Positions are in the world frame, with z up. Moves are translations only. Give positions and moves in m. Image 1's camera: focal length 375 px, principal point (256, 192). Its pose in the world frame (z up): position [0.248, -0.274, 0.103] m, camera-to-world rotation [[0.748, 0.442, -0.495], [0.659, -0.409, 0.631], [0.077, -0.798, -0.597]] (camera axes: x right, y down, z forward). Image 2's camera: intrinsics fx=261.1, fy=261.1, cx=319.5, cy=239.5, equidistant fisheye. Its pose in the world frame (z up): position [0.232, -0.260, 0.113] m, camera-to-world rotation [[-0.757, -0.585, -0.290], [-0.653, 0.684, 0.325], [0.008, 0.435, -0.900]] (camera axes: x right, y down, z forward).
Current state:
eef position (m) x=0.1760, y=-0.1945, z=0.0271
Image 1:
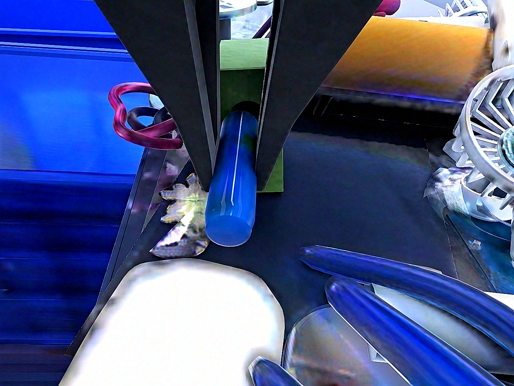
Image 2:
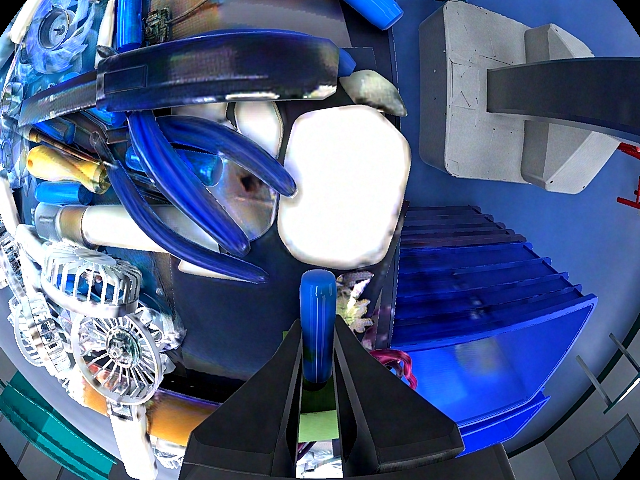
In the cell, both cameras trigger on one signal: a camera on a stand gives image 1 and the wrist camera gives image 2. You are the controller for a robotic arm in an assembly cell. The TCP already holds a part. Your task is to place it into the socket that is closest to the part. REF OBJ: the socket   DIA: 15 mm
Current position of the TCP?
x=0.1760, y=-0.1945, z=0.0271
